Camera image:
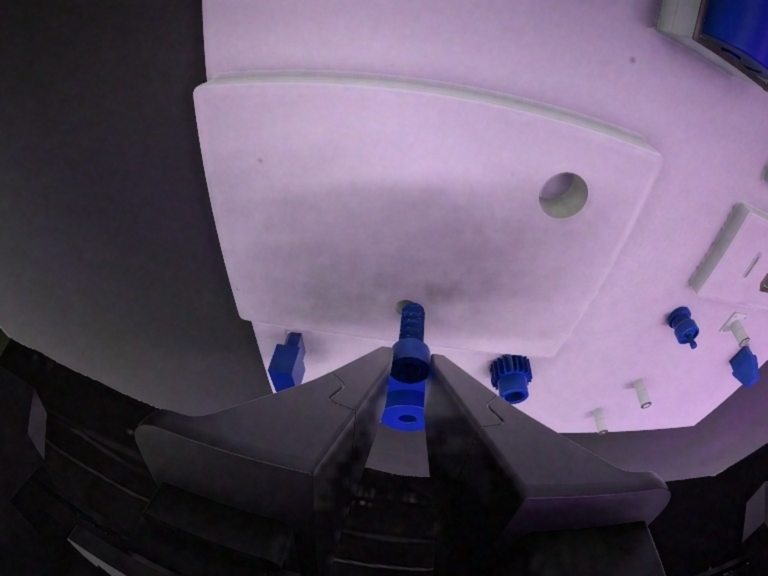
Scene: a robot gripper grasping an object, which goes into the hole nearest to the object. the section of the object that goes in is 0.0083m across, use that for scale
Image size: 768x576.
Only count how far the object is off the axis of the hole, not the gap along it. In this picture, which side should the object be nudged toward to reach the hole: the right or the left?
It should be nudged toward the left.

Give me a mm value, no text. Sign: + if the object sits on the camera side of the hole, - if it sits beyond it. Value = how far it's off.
8.6

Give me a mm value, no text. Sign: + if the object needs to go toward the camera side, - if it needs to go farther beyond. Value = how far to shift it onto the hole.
-8.6

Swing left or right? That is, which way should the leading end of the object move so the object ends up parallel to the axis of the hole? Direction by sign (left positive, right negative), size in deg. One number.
0

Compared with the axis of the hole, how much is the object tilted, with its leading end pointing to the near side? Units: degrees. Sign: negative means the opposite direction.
-7

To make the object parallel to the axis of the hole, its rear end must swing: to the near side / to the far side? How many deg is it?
7 degrees to the far side

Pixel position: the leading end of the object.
[413, 311]

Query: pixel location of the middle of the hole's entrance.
[406, 308]

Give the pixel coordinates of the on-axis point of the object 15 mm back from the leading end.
[412, 340]

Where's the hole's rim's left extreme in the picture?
[394, 307]

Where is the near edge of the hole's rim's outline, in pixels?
[406, 300]

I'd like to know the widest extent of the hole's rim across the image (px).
23

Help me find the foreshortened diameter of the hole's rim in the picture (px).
15

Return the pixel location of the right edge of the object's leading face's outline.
[424, 312]

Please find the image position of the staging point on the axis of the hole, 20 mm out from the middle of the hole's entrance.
[403, 348]

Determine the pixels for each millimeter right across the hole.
2.5

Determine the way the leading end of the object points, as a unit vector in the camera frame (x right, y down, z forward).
[0.09, -0.58, 0.81]

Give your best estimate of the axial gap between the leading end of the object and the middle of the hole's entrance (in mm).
9.5

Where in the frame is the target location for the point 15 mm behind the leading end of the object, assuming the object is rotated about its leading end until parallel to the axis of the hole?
[411, 344]

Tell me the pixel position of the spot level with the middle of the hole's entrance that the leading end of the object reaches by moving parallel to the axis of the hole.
[414, 293]

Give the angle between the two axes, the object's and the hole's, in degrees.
7
